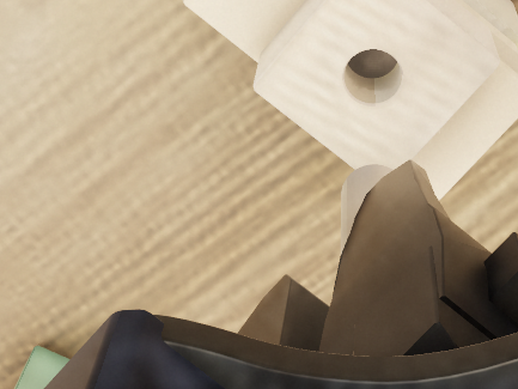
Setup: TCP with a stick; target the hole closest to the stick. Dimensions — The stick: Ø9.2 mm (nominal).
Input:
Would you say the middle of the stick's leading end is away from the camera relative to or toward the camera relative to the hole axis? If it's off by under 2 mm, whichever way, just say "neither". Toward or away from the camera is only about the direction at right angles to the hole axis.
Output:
Away
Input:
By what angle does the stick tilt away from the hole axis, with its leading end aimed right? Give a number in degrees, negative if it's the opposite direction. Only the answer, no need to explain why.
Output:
-0.6
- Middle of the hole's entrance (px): (373, 78)
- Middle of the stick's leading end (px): (374, 193)
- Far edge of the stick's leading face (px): (374, 223)
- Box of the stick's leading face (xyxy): [341, 163, 407, 223]
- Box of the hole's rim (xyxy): [343, 50, 402, 105]
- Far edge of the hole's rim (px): (373, 106)
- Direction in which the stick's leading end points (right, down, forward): [0.02, -0.24, 0.97]
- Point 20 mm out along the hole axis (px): (374, 125)
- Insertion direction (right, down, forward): [0.03, -0.24, 0.97]
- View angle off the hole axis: 20.6 degrees
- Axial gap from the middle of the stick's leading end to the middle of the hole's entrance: 33.1 mm
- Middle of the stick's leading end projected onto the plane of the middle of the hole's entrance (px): (372, 104)
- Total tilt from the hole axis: 0.6 degrees
